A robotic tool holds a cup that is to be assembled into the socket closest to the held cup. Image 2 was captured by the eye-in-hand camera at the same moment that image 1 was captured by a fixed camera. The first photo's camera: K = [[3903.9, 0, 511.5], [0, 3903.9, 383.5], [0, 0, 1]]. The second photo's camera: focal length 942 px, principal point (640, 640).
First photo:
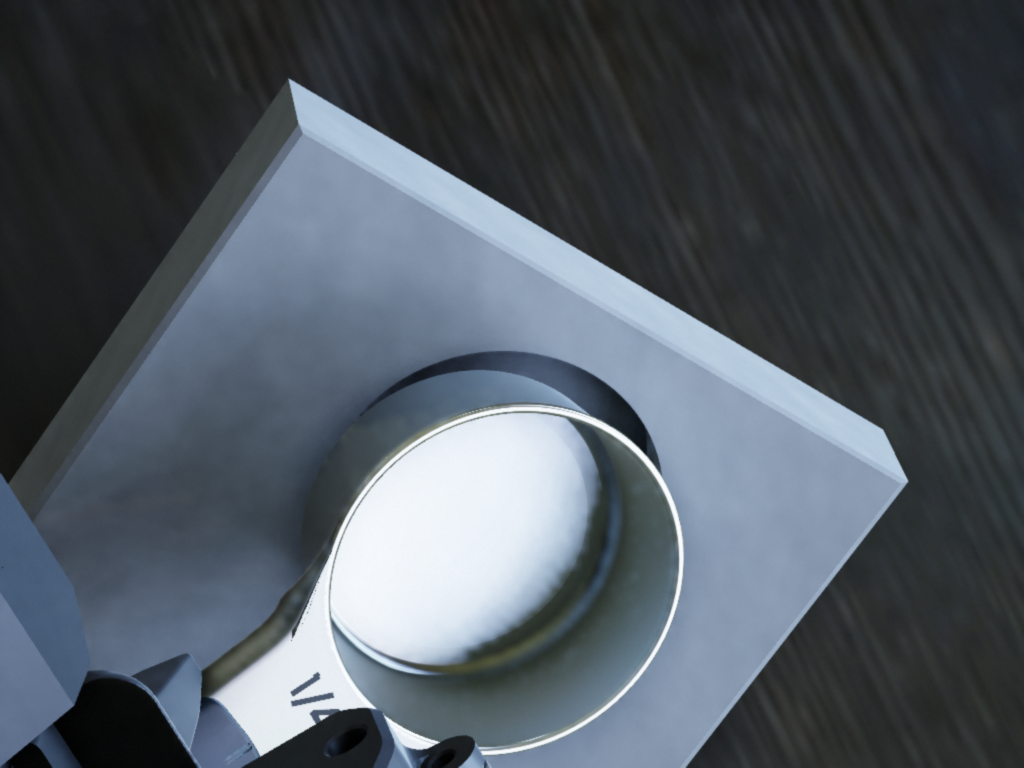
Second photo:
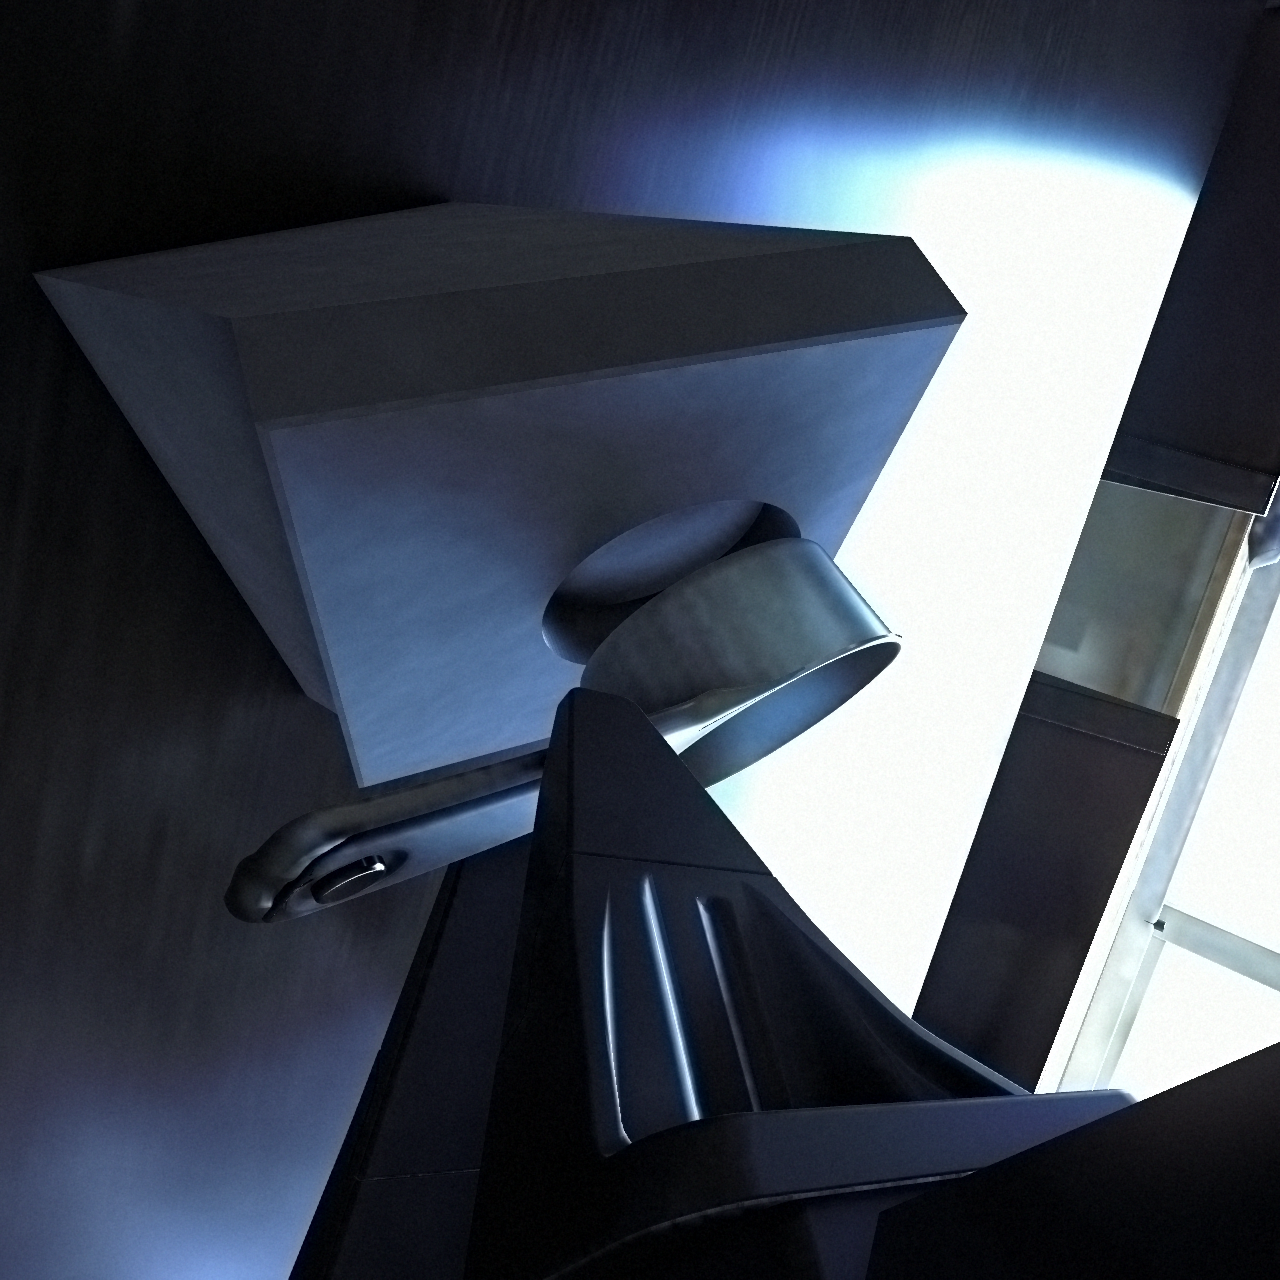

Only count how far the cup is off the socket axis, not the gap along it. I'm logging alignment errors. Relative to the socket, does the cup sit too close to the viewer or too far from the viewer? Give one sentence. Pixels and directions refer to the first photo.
It sits too close to the viewer.
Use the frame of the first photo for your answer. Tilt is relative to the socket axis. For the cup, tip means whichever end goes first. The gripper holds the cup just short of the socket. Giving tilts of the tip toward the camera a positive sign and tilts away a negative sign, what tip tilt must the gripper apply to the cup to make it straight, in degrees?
+3°
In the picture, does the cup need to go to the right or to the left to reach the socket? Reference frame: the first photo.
It needs to go to the right.
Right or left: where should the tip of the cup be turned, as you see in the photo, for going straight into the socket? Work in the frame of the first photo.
right
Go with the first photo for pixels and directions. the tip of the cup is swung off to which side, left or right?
left
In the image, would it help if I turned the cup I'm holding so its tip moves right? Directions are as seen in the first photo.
Yes
